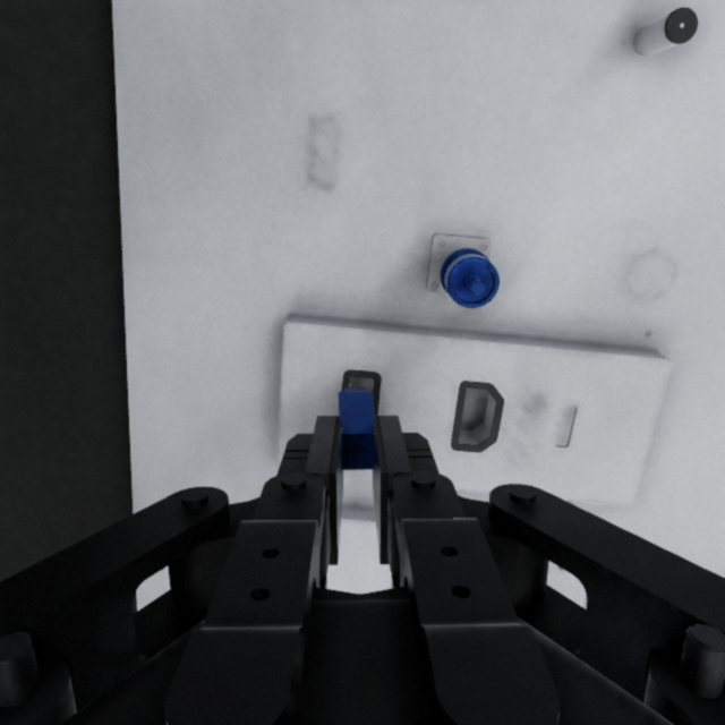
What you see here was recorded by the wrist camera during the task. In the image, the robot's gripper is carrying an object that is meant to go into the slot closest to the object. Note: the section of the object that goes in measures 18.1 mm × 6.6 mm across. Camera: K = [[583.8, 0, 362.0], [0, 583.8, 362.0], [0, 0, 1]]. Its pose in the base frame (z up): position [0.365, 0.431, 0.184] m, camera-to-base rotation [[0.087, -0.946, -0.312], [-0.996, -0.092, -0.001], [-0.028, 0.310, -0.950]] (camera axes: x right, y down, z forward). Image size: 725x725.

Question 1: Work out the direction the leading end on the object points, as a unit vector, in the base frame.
[-0.07, 0.06, -1.00]
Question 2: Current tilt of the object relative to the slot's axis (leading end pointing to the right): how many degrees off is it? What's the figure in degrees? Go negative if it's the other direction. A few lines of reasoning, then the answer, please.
Leading end at (355, 415)
20 mm back along its center line: (357, 441)
If it were straight, that would be at (352, 445)
The difference has a component of 4.3 px to the right
At about 3.77 px/mm, that's 4.3 / 3.77 = 1.1 mm
Its rear end leans asin(1.1 / 20) = 3° that way, so its leading end points to the left
Answer: -3
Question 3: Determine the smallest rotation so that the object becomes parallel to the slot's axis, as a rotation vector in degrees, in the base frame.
[-3, -4, 0]
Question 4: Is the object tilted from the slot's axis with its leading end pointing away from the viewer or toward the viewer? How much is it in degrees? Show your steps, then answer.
Leading end at (355, 415)
20 mm back along its center line: (357, 441)
If it were straight, that would be at (352, 445)
The difference has a component of 4.7 px toward the viewer
At about 3.42 px/mm, that's 4.7 / 3.42 = 1.4 mm
Its rear end leans asin(1.4 / 20) = 4° that way, so its leading end points away from the viewer
Answer: Away, 4°
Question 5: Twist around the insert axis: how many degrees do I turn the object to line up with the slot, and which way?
6°, clockwise
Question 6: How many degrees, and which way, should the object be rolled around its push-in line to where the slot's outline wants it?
6° clockwise.
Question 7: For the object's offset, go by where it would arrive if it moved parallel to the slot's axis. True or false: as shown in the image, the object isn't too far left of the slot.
False
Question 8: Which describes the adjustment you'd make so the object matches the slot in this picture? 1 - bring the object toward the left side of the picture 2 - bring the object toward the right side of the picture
2
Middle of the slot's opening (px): (359, 407)
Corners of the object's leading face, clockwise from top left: (343, 387), (365, 386), (366, 443), (345, 444)
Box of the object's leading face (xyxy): [343, 386, 366, 444]
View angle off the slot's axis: 23°
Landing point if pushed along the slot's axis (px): (356, 405)
